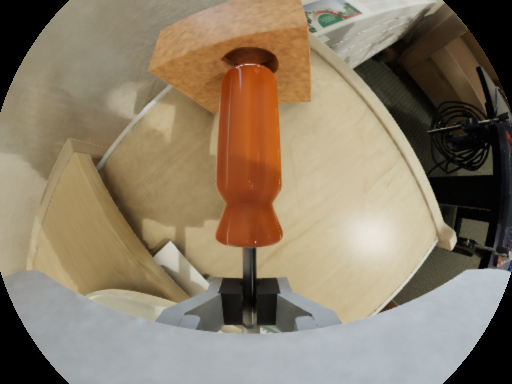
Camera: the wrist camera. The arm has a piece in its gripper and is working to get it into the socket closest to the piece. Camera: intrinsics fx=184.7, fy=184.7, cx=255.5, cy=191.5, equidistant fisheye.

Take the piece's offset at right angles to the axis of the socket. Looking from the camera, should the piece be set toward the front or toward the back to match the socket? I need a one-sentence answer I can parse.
It should be set toward the front.
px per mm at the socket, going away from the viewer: 1.0
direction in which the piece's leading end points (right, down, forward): [-0.01, -0.99, 0.11]
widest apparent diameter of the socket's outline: 59 px
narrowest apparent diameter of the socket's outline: 34 px
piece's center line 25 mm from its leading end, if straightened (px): (249, 116)
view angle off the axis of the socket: 52 deg
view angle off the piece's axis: 48 deg

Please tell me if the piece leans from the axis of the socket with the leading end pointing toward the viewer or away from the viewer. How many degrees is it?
8 deg away

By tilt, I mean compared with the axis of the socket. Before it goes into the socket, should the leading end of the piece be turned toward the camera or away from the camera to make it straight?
toward
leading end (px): (249, 77)
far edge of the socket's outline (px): (249, 80)
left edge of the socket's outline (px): (219, 66)
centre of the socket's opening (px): (249, 65)
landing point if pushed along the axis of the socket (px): (249, 71)
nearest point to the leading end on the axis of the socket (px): (249, 71)
